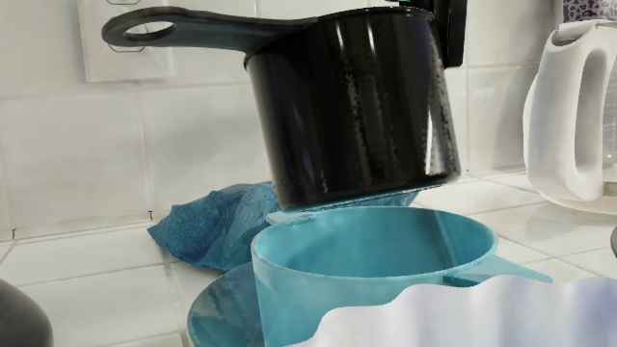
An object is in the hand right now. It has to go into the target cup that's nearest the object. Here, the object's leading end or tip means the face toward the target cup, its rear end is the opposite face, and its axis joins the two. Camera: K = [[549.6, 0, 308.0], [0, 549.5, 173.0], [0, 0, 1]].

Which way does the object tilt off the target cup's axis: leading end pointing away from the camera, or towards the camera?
towards

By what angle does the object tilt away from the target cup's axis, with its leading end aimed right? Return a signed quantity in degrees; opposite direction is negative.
8

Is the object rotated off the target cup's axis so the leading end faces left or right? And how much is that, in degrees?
right, 8 degrees

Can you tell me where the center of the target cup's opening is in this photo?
(370, 235)

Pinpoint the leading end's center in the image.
(370, 199)

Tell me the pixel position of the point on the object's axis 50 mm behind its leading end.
(345, 73)

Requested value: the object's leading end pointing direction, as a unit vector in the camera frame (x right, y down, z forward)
[0.18, 0.98, -0.08]

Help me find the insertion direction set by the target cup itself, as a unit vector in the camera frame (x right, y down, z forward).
[0.06, 0.98, 0.17]

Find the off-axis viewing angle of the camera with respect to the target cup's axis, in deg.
73 degrees

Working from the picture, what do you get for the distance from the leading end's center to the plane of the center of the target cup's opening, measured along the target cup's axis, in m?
0.0148 m

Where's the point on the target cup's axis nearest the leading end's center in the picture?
(369, 198)

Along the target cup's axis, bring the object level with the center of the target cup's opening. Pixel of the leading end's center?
(371, 236)
